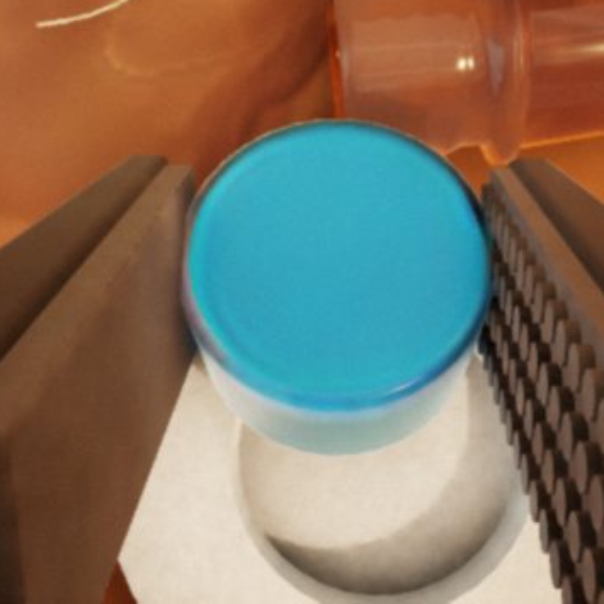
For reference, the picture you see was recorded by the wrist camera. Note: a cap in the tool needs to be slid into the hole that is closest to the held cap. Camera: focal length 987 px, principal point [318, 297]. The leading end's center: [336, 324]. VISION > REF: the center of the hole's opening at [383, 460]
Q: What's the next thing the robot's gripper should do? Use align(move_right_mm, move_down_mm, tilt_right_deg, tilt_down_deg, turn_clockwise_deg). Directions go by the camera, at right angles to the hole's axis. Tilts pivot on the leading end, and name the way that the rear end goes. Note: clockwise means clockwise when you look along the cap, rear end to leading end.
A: align(5.8, 16.5, 1, 17, 0)
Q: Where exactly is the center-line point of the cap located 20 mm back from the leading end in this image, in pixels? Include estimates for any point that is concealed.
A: [335, 253]
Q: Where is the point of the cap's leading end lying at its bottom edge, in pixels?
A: [336, 458]
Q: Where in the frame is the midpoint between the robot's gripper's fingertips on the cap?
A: [336, 257]
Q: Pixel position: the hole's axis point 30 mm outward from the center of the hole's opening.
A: [403, 485]
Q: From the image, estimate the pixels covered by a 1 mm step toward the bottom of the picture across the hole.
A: 8.2
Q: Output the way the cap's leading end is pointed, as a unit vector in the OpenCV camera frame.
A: [0.02, 0.38, 0.92]
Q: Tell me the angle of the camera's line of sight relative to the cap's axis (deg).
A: 21°
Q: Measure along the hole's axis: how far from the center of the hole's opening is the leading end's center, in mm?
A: Unclear from nearly end-on: probably 2 to 15 mm. A side view would help.
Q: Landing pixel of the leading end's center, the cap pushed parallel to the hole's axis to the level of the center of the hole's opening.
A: [335, 326]
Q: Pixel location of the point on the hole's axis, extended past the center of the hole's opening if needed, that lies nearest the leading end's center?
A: [386, 463]
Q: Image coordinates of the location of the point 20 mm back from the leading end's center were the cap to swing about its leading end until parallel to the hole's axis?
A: [339, 312]
